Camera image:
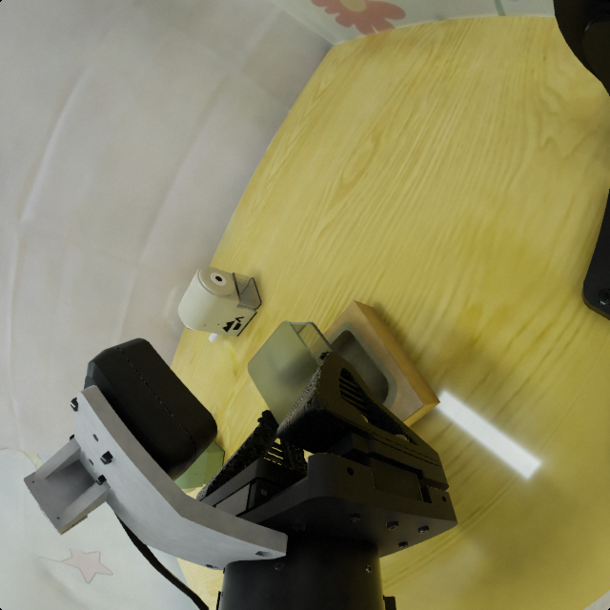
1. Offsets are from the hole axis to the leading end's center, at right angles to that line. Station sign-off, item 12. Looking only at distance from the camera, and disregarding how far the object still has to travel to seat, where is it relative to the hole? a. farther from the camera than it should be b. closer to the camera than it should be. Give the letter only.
a

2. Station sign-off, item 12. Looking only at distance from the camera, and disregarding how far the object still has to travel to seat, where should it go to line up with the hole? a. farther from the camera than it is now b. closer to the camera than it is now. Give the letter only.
b

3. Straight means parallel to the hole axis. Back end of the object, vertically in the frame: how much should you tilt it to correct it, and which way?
10°, up

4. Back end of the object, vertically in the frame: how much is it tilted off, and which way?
10°, down

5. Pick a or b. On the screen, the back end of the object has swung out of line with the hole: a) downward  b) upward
a

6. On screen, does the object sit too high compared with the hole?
Yes

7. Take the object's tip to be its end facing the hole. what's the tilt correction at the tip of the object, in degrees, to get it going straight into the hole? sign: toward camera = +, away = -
+9°

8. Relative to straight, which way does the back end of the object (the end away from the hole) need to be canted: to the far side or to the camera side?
Far side

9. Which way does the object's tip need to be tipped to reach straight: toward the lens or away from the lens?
Toward the lens, by 9°.
